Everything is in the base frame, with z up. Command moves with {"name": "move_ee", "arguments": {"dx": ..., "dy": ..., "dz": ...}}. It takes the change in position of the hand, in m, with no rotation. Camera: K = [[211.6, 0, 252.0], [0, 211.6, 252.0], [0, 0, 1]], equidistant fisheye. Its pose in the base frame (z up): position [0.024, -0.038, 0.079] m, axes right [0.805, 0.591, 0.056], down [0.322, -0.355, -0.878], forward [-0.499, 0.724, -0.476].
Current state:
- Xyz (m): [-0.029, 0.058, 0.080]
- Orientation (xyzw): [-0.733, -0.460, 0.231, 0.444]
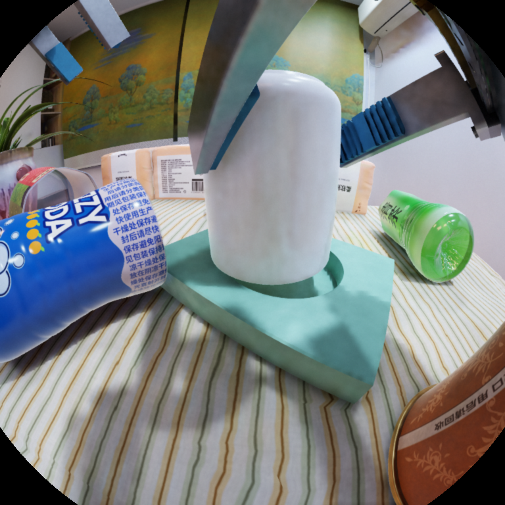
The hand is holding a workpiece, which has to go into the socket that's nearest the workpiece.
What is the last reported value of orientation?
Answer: [-0.733, -0.460, 0.231, 0.444]
